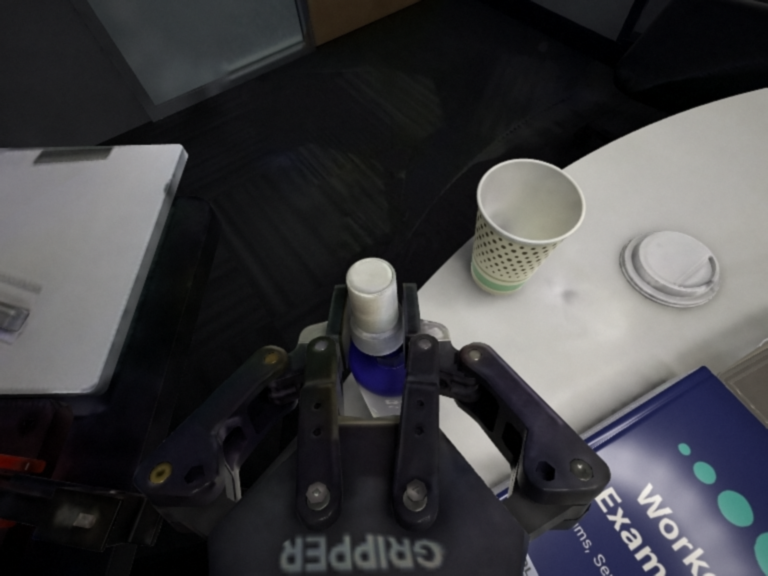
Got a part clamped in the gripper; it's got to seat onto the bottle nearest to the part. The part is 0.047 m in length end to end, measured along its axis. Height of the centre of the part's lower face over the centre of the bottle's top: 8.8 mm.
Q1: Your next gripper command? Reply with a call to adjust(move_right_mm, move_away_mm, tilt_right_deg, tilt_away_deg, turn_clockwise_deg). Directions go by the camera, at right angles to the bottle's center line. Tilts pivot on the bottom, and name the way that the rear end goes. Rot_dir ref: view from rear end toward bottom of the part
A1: adjust(5.0, -2.4, -1, -8, 0)
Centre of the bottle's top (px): [389, 340]
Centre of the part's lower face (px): [378, 331]
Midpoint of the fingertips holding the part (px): [376, 298]
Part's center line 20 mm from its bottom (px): [375, 310]
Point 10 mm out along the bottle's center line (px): [388, 333]
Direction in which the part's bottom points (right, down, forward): [0.06, 0.60, 0.80]
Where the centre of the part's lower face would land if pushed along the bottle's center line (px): [379, 337]
